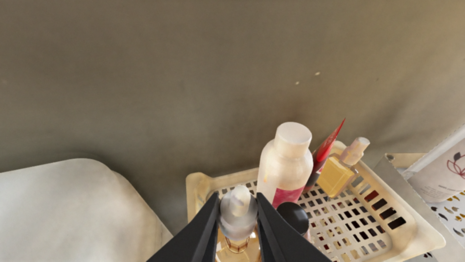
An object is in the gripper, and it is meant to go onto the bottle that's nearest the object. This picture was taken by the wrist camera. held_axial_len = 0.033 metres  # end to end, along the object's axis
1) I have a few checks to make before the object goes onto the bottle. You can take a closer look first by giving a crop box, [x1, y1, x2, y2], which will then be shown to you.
[190, 162, 290, 262]
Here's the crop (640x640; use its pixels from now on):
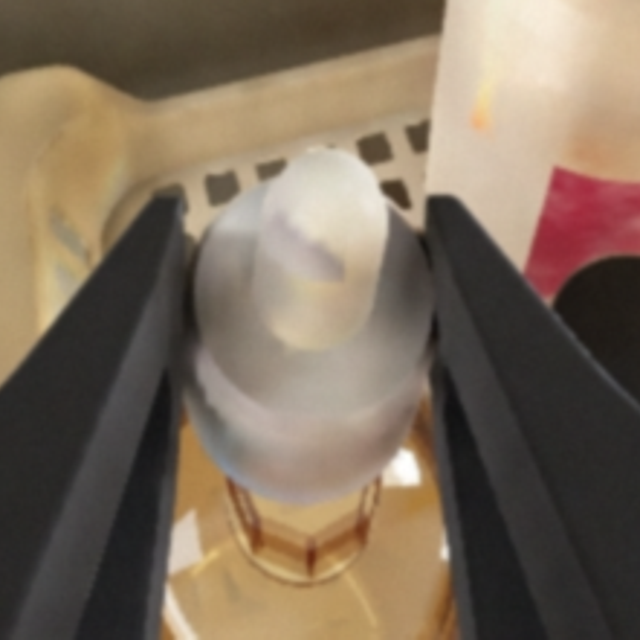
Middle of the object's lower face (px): (301, 363)
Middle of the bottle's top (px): (303, 452)
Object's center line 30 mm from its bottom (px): (302, 223)
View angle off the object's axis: 19.7 degrees
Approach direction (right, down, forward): [0.02, 0.75, 0.66]
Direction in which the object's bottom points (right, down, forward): [0.02, 0.74, 0.67]
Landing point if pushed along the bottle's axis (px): (302, 468)
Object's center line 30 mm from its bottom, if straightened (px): (300, 219)
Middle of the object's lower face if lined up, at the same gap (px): (303, 346)
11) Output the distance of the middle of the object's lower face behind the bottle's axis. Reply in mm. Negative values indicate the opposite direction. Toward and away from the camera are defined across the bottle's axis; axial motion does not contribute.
-1.7
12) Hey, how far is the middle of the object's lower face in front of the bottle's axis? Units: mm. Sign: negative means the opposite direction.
+1.7
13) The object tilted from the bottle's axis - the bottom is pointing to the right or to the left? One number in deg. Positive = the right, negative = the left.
-0.3
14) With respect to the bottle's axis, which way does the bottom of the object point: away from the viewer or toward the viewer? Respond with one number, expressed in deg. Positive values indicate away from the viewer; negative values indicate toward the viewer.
+0.6
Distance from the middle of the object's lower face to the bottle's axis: 1.7 mm
